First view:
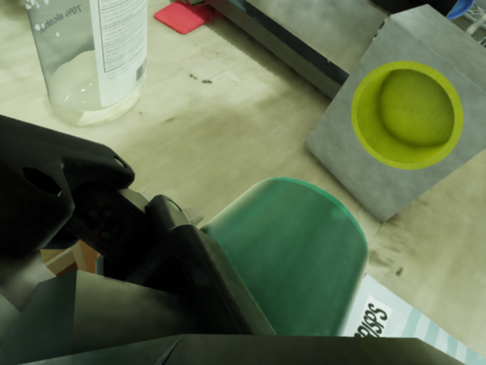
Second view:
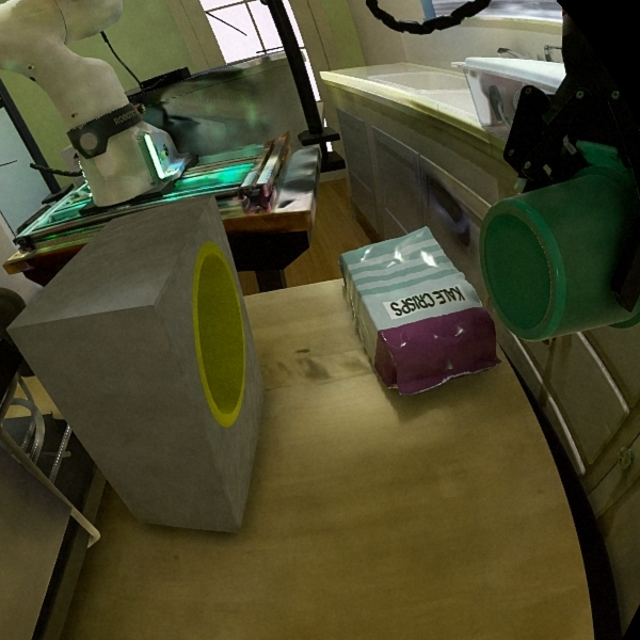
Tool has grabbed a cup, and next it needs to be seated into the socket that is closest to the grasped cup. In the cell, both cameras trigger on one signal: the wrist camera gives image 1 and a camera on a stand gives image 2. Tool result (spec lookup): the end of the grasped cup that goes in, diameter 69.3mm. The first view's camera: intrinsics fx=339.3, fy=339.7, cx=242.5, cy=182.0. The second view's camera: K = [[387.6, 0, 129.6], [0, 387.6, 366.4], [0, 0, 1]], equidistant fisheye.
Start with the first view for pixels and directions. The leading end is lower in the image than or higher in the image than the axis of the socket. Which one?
Lower

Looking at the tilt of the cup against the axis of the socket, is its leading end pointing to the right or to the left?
Left

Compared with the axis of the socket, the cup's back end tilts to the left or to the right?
Right

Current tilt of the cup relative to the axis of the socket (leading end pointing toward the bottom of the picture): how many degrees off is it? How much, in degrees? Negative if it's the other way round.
-3

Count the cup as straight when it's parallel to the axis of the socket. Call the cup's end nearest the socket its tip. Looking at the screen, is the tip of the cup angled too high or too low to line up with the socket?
Too high

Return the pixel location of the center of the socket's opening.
(400, 118)

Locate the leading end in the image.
(302, 232)

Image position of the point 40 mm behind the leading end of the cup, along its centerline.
(256, 294)

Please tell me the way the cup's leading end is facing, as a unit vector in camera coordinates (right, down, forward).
[0.56, -0.54, 0.63]

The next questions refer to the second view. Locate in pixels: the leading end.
(513, 272)

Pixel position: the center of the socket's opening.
(225, 333)

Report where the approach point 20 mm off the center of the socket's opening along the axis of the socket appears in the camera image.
(269, 329)

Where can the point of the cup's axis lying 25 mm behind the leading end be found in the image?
(547, 263)

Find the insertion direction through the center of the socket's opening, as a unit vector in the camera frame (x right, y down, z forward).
[-0.87, 0.06, 0.49]

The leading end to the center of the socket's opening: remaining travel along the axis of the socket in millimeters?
141.9 mm

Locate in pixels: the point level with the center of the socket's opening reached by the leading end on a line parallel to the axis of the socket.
(227, 296)

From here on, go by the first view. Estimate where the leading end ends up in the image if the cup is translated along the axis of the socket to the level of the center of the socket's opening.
(428, 131)
